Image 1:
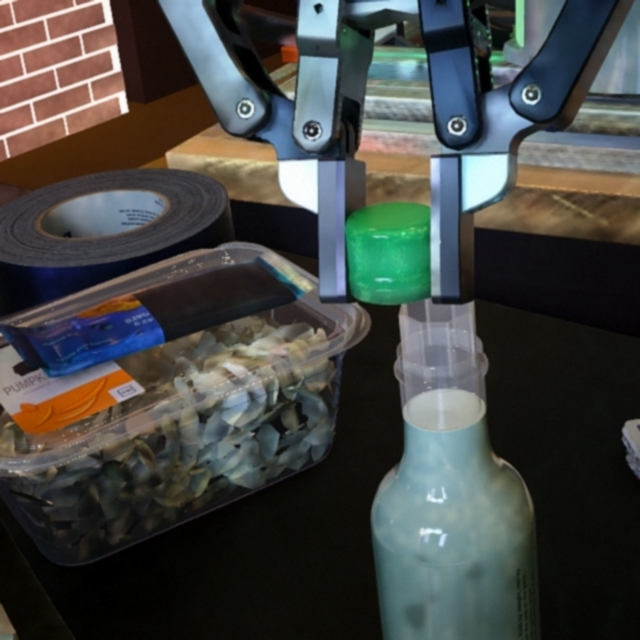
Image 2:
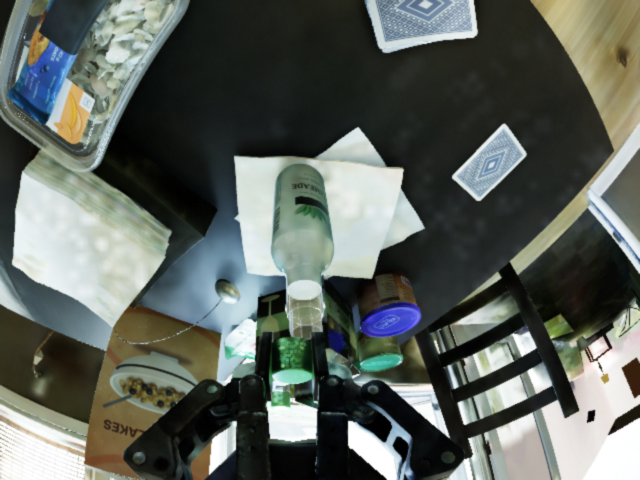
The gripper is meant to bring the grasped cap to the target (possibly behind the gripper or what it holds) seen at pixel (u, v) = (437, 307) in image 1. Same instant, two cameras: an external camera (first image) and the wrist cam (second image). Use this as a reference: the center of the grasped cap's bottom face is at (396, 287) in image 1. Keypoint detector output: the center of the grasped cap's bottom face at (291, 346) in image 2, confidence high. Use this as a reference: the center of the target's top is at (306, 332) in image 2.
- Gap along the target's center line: 8 mm
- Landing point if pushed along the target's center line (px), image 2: (291, 335)
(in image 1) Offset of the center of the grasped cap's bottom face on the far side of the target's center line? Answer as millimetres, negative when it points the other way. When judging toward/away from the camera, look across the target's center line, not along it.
-1
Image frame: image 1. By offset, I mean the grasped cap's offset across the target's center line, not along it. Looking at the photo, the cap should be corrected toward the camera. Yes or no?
No
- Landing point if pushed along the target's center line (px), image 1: (399, 313)
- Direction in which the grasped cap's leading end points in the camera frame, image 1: [0.09, 0.92, 0.39]
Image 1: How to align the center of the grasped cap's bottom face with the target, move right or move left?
Right
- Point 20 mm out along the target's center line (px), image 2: (308, 363)
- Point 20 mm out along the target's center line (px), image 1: (431, 238)
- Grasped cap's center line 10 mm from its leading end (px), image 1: (394, 251)
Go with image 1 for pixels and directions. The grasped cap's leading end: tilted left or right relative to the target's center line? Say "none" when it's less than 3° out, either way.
none
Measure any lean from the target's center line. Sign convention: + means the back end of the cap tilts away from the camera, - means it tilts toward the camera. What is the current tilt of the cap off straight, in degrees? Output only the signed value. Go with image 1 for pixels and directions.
+4
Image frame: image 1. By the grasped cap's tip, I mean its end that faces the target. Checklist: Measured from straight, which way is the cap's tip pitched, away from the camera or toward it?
The tip is pitched 4° toward the camera.
